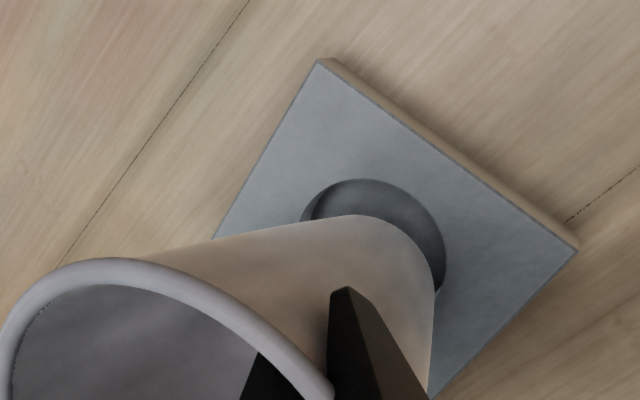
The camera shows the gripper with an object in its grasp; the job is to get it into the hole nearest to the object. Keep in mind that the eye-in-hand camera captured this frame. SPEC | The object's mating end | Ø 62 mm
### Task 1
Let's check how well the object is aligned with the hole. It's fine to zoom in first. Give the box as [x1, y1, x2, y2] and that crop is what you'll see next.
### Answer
[240, 20, 620, 400]
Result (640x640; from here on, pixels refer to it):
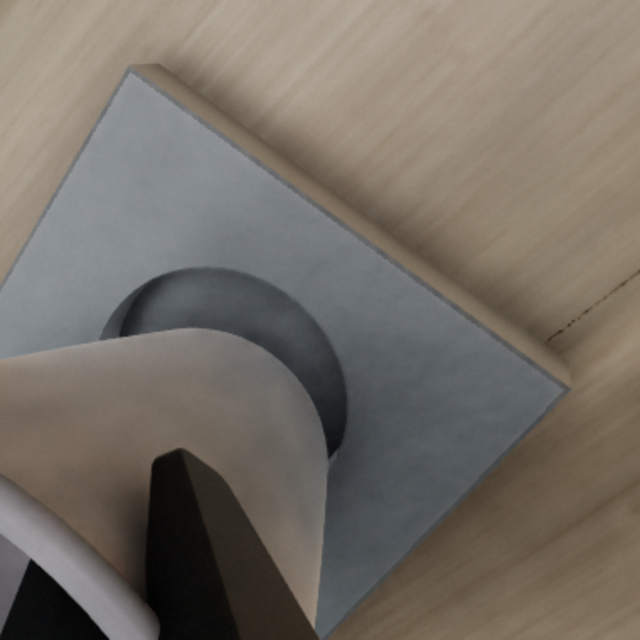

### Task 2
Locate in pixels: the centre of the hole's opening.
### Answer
[213, 396]

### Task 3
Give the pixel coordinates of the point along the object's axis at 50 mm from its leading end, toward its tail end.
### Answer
[115, 543]

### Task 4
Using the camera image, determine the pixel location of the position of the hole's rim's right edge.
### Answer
[347, 414]

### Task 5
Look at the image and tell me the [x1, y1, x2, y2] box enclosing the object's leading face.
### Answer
[102, 327, 328, 552]

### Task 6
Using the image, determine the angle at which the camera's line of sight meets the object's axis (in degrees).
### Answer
30.9°

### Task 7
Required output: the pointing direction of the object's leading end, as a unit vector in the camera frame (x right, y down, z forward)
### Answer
[0.42, -0.25, 0.87]

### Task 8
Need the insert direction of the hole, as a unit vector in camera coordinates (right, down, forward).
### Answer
[0.37, -0.25, 0.90]

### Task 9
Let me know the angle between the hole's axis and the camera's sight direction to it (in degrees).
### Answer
26.4°

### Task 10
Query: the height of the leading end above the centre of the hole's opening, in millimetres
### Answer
6.8 mm

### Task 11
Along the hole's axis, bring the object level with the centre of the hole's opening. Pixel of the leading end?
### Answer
[218, 431]

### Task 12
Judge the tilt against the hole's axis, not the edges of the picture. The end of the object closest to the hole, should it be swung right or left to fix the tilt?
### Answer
It should be swung left.

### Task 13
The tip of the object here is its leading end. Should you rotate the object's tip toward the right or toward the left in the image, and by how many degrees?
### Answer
Toward the left, 3.3°

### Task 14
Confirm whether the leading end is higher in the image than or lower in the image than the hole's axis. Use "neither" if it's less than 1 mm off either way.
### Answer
Lower

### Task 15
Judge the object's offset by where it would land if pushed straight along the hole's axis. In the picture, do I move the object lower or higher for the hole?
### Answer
Move it higher in the picture.

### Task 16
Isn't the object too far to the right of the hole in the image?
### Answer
Yes

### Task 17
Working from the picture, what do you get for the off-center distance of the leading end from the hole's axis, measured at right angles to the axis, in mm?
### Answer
8.9 mm

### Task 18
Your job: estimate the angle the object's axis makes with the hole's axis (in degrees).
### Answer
3.3°
